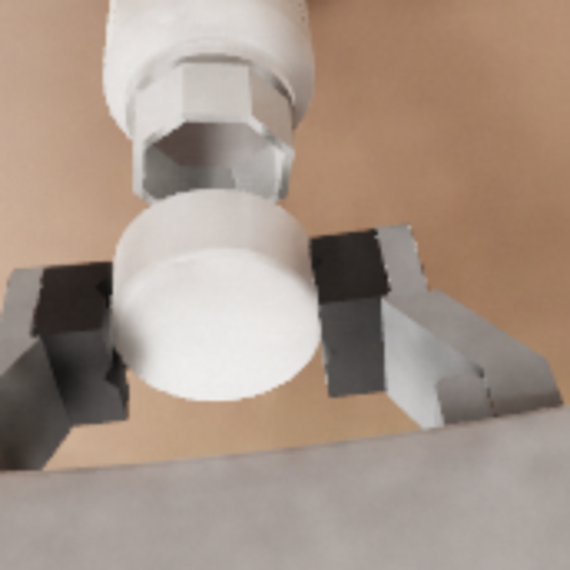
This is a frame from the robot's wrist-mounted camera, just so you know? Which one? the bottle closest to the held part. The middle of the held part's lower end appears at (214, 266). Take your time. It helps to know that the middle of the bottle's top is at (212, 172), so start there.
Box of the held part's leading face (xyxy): [115, 187, 314, 336]
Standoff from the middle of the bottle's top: 6.5 mm
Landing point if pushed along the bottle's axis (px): (213, 233)
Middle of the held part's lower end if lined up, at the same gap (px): (213, 206)
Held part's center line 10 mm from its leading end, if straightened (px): (216, 321)
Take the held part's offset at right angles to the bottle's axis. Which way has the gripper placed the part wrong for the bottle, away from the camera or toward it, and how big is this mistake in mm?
Away from the camera, 13.3 mm.
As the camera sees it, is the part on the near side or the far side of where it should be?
the far side
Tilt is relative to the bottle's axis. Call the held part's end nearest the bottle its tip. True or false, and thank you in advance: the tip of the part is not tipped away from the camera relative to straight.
False
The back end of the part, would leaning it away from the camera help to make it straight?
Yes
